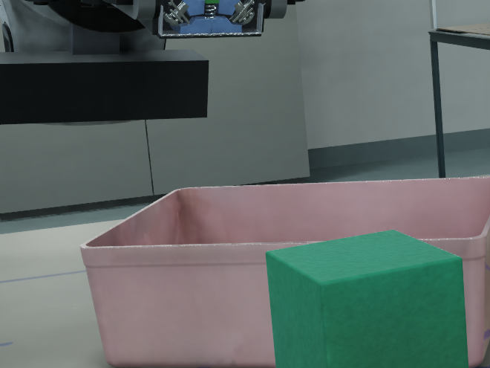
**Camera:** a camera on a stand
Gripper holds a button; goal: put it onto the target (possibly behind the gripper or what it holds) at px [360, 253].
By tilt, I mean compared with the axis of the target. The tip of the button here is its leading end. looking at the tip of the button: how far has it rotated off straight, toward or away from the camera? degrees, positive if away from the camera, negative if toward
+11°

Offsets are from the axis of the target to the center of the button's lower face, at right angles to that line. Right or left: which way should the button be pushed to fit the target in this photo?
It should be pushed to the right.

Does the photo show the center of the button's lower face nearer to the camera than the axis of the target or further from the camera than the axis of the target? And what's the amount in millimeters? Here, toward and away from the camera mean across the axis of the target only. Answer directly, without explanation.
6.4 mm further

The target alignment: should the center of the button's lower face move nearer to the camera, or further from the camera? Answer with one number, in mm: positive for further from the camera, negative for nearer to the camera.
-6.4

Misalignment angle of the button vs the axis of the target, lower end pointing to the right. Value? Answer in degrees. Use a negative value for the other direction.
-8

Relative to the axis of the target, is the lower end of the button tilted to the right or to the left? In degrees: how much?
8° left

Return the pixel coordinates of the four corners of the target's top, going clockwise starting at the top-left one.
(263, 250), (394, 228), (464, 256), (319, 282)

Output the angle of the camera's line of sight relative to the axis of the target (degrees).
76

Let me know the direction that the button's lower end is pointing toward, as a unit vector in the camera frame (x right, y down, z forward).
[-0.06, 0.92, 0.38]

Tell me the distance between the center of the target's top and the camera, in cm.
39.5 cm

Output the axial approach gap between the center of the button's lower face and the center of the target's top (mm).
74.4

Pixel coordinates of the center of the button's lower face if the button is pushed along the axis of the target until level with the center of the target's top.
(222, 260)

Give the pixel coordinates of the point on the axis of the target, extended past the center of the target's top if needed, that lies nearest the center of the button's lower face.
(341, 15)

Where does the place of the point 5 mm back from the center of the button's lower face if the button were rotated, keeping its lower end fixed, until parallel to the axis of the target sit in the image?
(198, 11)
